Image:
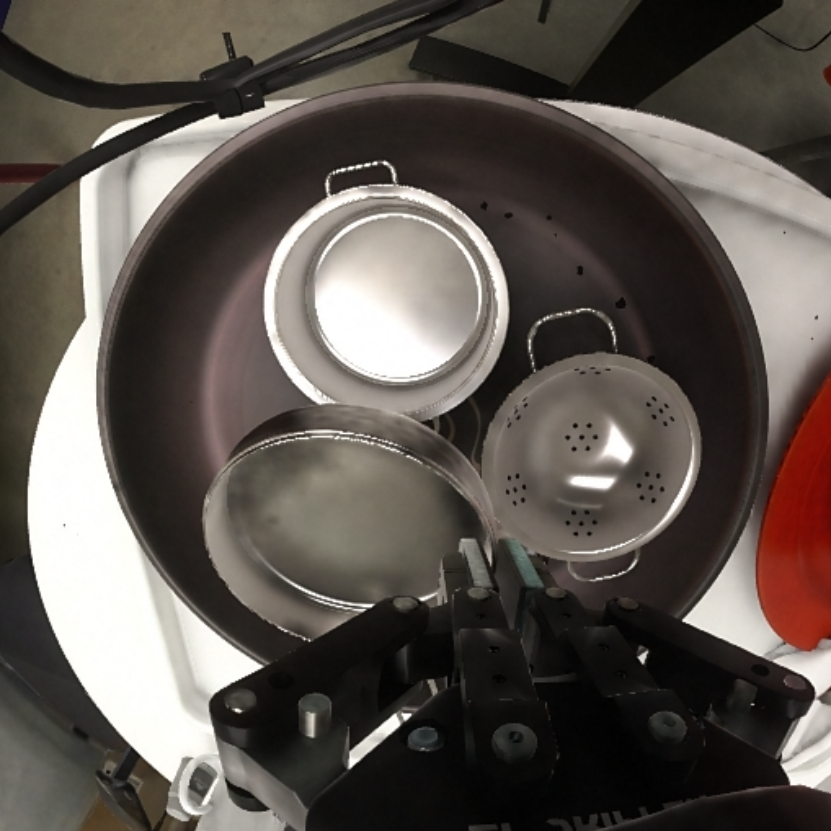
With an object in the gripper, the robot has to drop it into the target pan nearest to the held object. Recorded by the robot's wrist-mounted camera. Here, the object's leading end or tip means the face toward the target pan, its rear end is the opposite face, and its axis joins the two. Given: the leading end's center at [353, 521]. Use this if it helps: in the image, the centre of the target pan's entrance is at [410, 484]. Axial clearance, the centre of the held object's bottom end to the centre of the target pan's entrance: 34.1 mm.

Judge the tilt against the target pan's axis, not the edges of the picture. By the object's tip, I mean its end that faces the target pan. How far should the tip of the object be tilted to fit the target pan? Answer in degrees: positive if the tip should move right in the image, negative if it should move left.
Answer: +5°
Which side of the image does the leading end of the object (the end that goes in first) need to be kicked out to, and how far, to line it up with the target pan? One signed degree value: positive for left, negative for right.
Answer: -5°
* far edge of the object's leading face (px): [329, 601]
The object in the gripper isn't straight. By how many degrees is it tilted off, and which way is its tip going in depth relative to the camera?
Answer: 7°, tip toward the camera
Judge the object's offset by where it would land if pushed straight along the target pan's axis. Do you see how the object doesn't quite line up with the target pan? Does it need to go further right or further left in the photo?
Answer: It needs to go further right.
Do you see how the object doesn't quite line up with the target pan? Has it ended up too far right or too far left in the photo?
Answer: It's ended up too far left.
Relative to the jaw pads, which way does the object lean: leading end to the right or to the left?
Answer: right
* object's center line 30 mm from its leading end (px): [338, 583]
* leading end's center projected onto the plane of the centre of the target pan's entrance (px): [372, 477]
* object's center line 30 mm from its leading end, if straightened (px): [332, 573]
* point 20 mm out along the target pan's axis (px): [404, 509]
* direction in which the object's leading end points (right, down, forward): [0.11, -0.56, 0.82]
